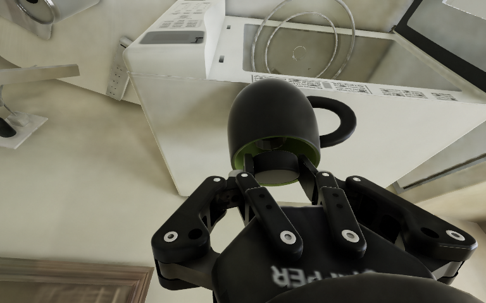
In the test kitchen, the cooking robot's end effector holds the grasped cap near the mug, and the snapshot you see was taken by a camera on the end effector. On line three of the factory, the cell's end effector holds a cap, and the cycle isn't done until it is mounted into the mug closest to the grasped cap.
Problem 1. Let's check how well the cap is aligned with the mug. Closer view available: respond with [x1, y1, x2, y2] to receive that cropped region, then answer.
[170, 60, 330, 220]
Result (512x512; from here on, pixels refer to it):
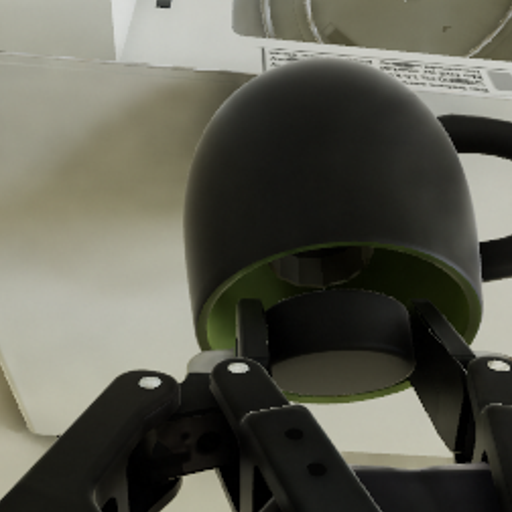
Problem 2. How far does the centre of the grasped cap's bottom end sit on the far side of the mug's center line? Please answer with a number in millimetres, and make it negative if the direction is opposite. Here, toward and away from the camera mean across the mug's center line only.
-17
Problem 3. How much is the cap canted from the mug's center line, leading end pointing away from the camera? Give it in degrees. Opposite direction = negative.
-13
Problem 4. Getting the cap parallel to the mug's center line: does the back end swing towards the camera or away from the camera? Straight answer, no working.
towards
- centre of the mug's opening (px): (334, 336)
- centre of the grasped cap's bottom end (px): (331, 319)
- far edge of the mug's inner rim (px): (341, 399)
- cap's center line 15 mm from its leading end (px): (335, 368)
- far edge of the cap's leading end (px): (334, 345)
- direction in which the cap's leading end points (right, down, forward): [0.00, -0.90, 0.44]
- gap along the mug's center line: 6 mm
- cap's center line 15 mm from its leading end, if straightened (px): (336, 363)
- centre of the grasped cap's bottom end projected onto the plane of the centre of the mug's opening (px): (329, 304)
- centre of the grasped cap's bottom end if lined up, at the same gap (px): (336, 351)
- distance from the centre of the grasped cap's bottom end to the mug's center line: 17 mm
